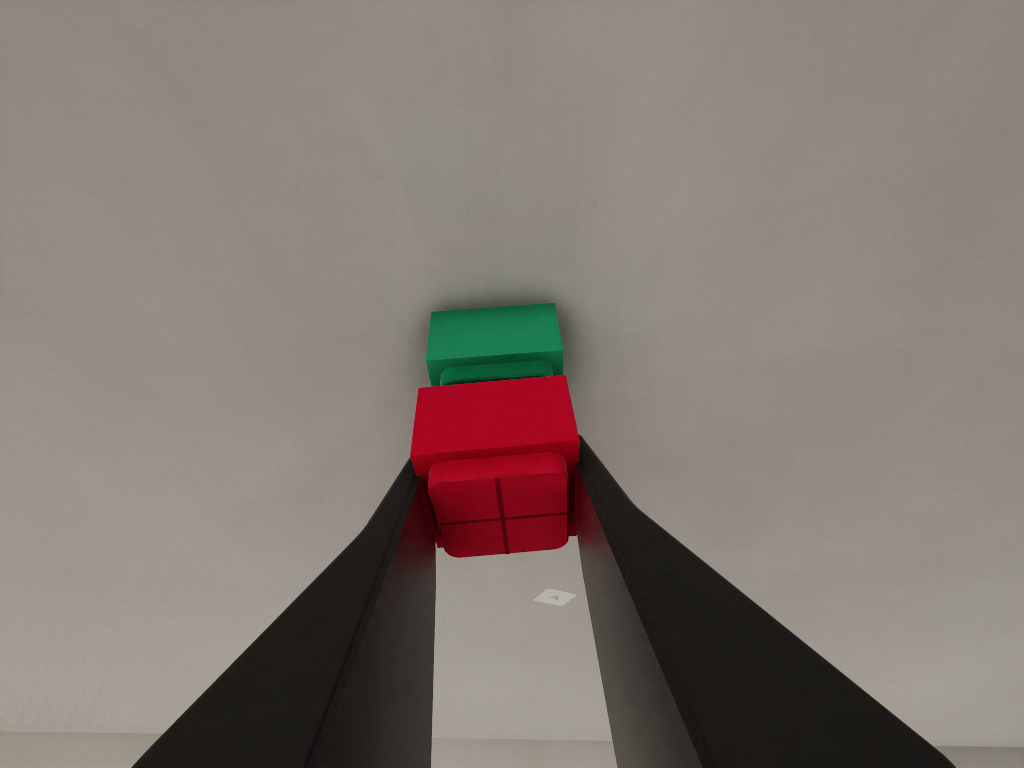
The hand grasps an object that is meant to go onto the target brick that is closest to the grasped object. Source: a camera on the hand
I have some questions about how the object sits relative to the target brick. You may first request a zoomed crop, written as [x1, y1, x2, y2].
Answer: [330, 360, 580, 610]
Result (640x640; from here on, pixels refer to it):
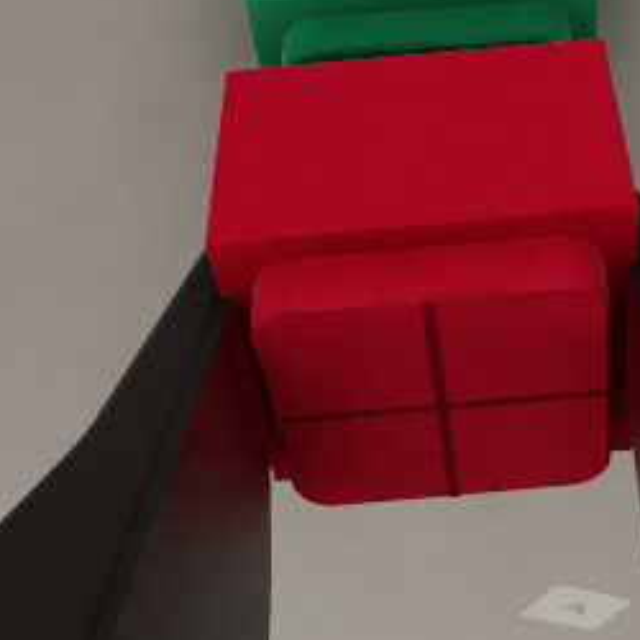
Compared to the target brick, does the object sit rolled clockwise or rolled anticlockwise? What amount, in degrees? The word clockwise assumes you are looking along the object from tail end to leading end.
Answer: 1° anticlockwise
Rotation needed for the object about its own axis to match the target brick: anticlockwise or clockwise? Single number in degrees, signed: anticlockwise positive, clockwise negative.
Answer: -1
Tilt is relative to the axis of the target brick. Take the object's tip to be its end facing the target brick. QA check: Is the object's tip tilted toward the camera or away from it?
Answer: The tip is tilted 3° away from the camera.
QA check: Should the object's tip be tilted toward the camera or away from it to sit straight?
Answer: The tip should be tilted 3° toward the camera.
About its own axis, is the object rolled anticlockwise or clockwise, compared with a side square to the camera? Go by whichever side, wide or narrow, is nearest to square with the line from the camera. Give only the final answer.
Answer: Anticlockwise
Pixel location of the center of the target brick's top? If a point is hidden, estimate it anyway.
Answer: [435, 147]
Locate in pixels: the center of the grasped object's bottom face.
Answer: [430, 185]
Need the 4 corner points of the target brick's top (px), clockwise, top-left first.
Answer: [273, 54], [576, 33], [575, 227], [313, 246]
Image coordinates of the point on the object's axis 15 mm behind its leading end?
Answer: [437, 315]
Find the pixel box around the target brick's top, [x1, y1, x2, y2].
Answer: [273, 33, 576, 246]
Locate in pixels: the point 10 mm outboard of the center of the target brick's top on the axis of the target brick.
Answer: [439, 229]
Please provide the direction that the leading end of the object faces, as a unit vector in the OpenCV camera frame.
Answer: [-0.06, -0.65, 0.76]
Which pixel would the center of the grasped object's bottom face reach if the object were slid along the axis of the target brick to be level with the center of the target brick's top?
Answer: [429, 141]
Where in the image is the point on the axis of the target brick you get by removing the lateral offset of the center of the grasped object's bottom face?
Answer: [437, 191]
